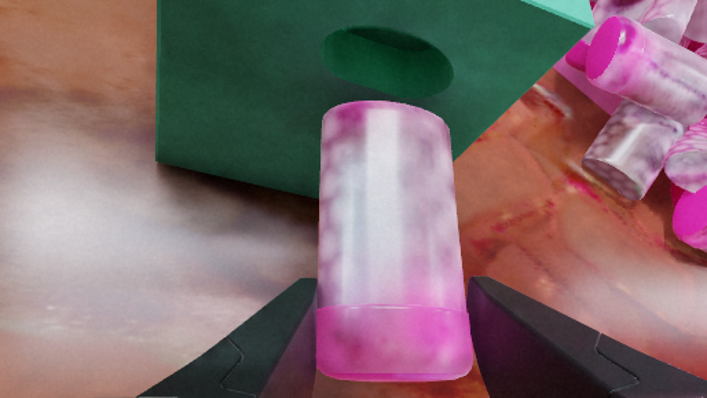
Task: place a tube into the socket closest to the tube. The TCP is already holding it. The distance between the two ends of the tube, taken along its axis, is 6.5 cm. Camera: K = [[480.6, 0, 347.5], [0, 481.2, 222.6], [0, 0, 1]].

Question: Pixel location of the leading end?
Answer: (389, 122)
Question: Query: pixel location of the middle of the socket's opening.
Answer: (389, 62)
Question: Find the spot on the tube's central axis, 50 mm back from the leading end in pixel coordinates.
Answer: (396, 313)
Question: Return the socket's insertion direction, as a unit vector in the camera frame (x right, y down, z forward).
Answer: [0.06, -0.89, 0.45]
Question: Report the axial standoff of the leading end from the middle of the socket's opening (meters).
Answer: 0.0119 m
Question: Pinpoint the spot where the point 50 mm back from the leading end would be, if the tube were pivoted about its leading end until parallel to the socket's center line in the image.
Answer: (384, 306)
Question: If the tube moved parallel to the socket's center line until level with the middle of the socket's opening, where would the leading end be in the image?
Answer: (390, 88)
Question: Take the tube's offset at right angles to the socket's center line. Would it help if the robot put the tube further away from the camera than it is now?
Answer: No
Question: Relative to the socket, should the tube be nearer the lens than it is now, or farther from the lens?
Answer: Nearer
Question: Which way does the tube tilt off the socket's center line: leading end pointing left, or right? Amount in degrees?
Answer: left, 3°
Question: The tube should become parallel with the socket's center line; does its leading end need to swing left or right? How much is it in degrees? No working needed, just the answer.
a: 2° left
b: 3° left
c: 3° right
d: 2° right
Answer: c
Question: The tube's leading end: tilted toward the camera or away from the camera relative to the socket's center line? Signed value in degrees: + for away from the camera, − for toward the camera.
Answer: -7
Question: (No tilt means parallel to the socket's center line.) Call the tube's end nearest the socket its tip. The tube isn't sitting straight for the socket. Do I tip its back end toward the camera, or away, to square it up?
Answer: Toward
